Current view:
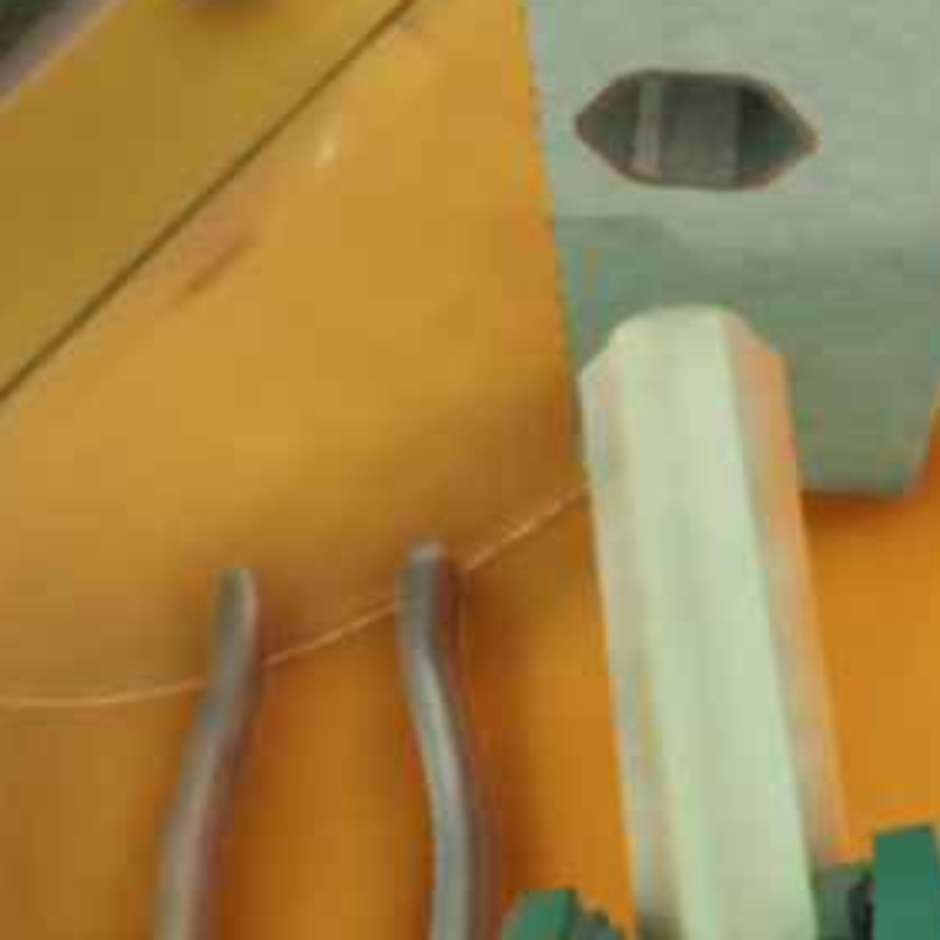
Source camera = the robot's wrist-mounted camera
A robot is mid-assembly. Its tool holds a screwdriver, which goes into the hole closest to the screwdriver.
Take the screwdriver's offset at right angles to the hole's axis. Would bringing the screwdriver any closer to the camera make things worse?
Yes
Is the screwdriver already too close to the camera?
Yes
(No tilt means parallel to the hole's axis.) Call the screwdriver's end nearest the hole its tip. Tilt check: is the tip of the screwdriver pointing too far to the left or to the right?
left
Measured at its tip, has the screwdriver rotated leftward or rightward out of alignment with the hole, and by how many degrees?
Leftward, 10°
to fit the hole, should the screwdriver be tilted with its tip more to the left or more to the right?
right
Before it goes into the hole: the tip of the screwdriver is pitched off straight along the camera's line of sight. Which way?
Away from the lens
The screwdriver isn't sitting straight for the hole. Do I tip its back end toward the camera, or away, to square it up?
Away
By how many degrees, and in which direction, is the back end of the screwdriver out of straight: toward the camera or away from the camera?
12°, toward the camera
